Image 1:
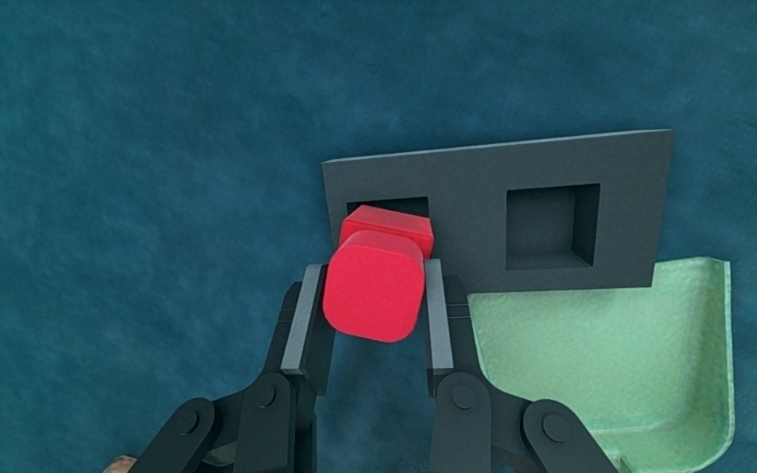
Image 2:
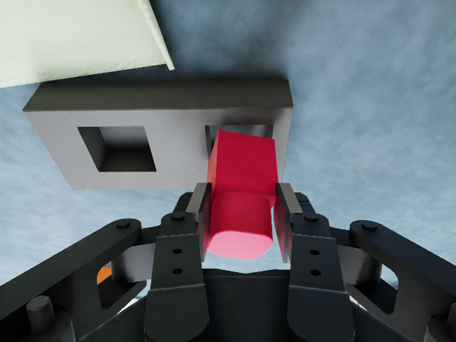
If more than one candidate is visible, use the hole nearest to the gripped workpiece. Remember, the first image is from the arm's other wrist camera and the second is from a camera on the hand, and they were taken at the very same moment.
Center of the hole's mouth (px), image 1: (390, 238)
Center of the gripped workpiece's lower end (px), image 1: (388, 244)
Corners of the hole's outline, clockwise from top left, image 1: (346, 202), (428, 196), (432, 273), (355, 277)
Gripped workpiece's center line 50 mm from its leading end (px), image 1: (375, 285)
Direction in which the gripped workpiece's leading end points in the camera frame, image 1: [0.11, -0.23, 0.97]
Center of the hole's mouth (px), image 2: (239, 149)
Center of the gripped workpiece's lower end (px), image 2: (239, 152)
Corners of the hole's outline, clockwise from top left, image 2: (204, 125), (273, 124), (269, 171), (209, 171)
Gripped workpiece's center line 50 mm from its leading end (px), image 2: (239, 231)
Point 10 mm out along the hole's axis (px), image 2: (239, 162)
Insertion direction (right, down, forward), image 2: [0.02, -0.74, 0.67]
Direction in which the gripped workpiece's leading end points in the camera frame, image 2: [0.02, -0.78, 0.62]
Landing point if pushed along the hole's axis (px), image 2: (239, 147)
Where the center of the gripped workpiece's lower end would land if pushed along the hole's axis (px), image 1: (389, 241)

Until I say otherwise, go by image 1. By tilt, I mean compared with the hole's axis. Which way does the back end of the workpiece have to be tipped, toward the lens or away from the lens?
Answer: Away from the lens

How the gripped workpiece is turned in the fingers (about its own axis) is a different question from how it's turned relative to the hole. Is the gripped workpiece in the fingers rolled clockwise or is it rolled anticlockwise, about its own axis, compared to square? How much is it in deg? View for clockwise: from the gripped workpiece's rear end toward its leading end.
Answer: Clockwise, 15°

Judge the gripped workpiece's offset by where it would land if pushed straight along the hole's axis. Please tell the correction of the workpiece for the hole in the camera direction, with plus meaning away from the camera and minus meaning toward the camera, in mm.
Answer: -2 mm

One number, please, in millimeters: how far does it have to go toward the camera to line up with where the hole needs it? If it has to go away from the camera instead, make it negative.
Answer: +2 mm

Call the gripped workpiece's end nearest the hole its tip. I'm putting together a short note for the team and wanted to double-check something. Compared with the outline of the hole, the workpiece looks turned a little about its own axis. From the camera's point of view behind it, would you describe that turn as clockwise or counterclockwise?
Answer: Clockwise

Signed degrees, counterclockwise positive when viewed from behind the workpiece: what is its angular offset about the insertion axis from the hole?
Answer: -15

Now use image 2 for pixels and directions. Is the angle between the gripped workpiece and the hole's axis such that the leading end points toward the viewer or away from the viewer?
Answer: Toward
